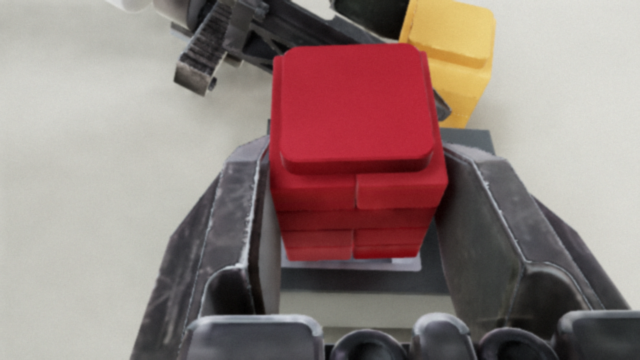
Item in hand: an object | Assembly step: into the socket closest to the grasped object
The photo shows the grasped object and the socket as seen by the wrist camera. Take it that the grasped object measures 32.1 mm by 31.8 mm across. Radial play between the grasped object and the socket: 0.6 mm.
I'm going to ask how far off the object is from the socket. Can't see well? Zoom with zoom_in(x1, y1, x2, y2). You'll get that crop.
zoom_in(200, 10, 550, 360)
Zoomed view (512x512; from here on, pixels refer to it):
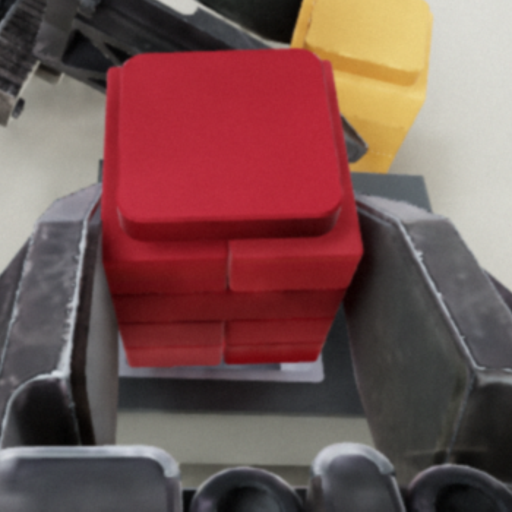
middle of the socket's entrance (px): (215, 286)
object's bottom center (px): (218, 281)
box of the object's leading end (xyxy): [128, 205, 318, 368]
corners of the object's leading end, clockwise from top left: (130, 210), (298, 205), (318, 363), (128, 368)
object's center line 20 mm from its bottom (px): (221, 224)
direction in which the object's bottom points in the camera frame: [0.03, 0.49, 0.87]
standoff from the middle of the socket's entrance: 6 mm
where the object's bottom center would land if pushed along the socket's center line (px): (214, 297)
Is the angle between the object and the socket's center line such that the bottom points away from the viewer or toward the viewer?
away
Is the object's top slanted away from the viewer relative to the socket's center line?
no
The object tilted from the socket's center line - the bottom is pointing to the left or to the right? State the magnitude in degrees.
right, 5.2 deg
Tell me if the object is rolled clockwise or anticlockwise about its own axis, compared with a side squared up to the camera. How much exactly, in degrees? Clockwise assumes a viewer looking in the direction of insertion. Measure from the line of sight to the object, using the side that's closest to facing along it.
anticlockwise, 5.2 deg
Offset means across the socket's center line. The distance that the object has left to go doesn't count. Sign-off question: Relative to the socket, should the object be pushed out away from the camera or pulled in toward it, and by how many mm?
Out away from the camera, 2 mm
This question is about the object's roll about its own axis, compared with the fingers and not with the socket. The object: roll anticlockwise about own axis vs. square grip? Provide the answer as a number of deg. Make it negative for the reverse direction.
0.6
